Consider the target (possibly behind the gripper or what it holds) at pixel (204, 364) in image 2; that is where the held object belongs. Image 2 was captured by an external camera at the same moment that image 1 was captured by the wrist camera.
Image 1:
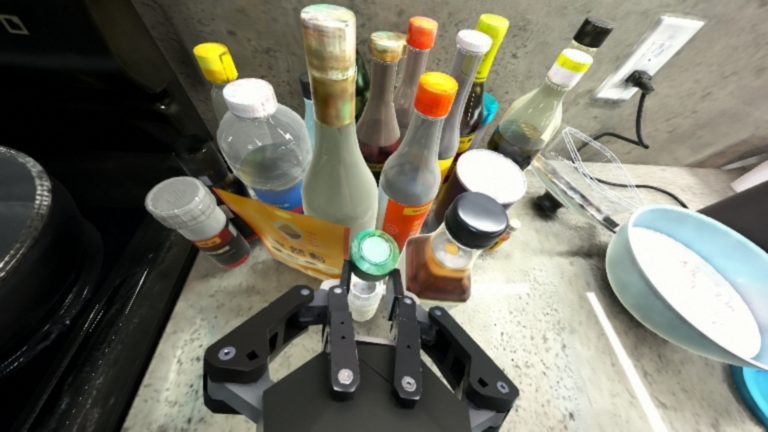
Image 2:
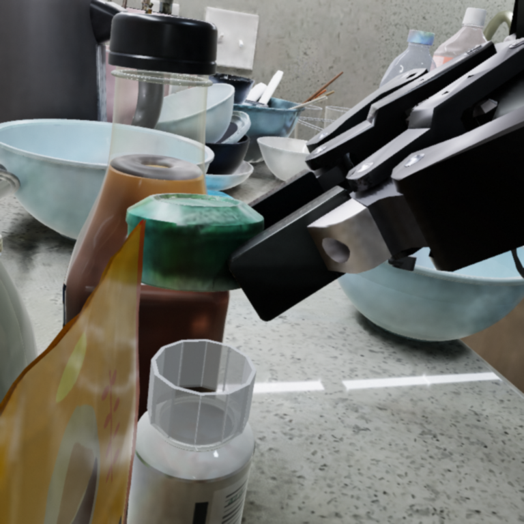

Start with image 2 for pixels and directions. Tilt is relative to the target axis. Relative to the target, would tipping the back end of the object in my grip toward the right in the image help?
Yes

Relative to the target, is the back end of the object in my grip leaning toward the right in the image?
No

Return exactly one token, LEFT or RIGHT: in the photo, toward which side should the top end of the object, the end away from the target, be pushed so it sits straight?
RIGHT

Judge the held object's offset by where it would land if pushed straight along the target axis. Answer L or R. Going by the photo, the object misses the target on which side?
L

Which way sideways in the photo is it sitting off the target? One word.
left

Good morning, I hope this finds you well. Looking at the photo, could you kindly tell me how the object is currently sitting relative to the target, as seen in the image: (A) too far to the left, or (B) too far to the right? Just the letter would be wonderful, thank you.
A

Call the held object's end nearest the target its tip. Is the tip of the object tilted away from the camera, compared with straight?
No

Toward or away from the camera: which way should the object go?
Toward the camera
